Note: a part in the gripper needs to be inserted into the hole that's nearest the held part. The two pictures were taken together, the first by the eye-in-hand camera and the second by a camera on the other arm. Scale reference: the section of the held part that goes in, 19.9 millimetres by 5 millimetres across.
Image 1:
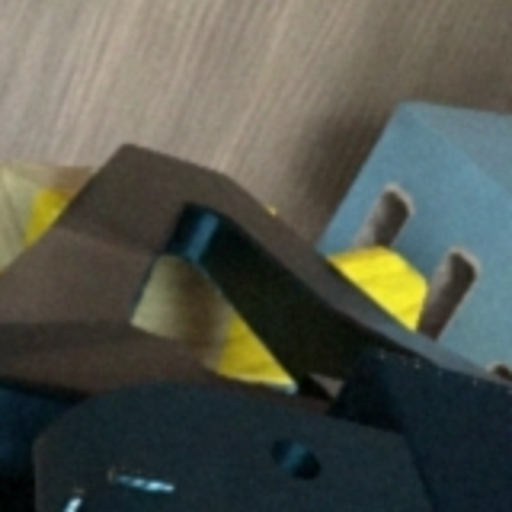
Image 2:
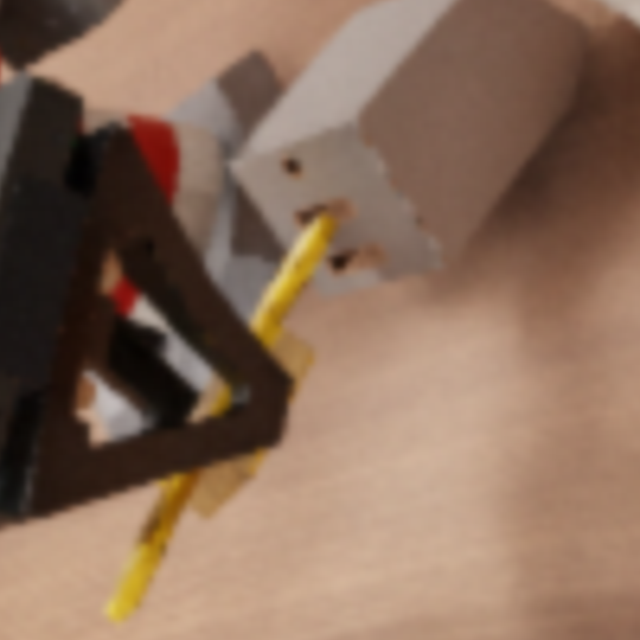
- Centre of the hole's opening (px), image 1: [430, 317]
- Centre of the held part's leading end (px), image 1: [408, 317]
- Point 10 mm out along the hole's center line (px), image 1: [387, 320]
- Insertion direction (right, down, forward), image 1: [0.59, 0.08, 0.80]
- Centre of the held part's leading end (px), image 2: [323, 227]
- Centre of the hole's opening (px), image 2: [324, 214]
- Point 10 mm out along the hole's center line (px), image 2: [300, 247]
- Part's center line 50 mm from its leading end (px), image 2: [215, 415]
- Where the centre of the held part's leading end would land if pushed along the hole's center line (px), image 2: [329, 218]
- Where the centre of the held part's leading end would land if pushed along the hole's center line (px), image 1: [420, 316]
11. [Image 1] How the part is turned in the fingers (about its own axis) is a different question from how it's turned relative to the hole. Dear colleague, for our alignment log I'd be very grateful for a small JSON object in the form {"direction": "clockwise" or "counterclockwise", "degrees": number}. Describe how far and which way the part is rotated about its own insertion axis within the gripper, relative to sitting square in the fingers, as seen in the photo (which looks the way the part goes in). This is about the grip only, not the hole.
{"direction": "counterclockwise", "degrees": 18}
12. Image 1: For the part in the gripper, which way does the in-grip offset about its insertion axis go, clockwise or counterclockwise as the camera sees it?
counterclockwise
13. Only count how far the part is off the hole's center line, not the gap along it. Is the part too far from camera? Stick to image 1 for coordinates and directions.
Yes
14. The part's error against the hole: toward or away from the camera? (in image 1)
Away
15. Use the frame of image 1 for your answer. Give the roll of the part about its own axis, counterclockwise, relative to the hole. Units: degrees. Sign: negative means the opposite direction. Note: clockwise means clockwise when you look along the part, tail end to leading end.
18
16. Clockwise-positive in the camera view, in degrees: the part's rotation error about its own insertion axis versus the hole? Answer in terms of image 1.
-18°
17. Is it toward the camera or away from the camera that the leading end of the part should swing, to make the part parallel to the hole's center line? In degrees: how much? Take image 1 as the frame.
Away, 4°
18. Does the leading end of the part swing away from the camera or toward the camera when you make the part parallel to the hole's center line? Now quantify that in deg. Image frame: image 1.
Away, 4°
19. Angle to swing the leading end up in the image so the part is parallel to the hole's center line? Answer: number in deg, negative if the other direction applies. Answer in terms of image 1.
1
